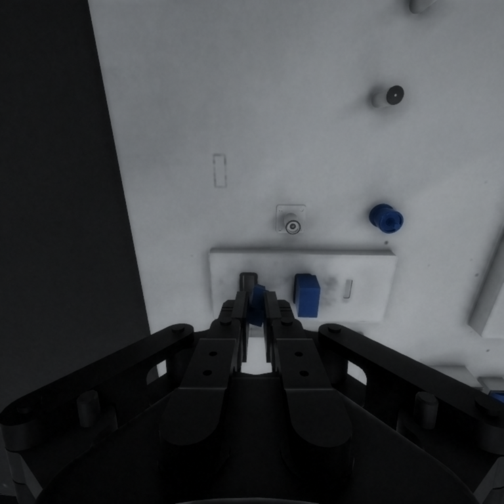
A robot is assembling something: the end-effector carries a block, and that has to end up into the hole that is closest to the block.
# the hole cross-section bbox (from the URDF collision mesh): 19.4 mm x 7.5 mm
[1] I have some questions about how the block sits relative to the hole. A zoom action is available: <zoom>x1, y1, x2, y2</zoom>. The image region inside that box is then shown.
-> <zoom>210, 260, 310, 360</zoom>
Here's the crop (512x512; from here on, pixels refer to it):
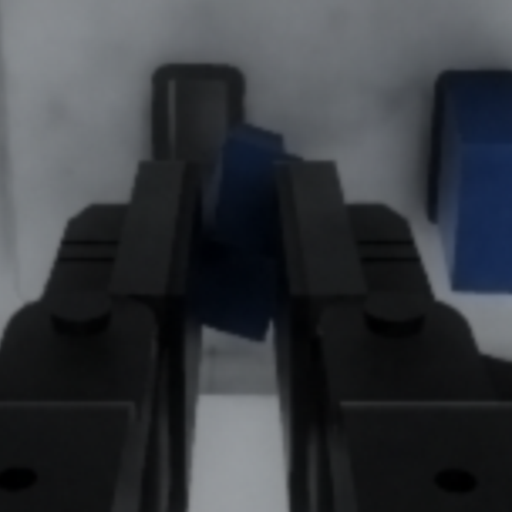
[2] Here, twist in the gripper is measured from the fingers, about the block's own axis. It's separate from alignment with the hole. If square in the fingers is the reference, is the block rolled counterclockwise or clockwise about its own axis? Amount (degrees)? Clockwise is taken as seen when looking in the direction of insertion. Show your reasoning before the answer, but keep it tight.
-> Across its leading end, its midline runs from (211, 185) to (261, 199)
Square in the fingers, that would run from (210, 192) to (262, 192)
So it's rolled about 18° clockwise
Answer: clockwise, 18°
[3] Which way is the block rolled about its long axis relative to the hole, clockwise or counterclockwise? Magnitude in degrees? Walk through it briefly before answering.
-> Across its leading end, its midline runs from (211, 185) to (261, 199)
Matched to the hole, that would run from (210, 192) to (262, 192)
So it's rolled about 17° clockwise
Answer: clockwise, 17°
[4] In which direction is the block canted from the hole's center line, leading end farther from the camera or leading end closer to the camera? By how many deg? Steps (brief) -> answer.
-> If it were straight, the block would be seen about 33° from end-on
It's seen about 23° from end-on
Its rear end leans 33 - 23 = 10° closer to the camera, so its leading end points farther from the camera
Answer: farther, 10°
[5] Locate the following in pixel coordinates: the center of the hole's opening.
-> (198, 145)
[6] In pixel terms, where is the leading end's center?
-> (236, 192)
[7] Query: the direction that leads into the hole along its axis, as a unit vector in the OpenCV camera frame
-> [0.03, -0.40, 0.91]
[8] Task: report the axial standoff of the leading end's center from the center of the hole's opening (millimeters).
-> 7.4 mm
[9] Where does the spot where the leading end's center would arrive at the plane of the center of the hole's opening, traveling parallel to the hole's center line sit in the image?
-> (237, 160)
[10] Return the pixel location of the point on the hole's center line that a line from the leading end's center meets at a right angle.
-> (195, 177)
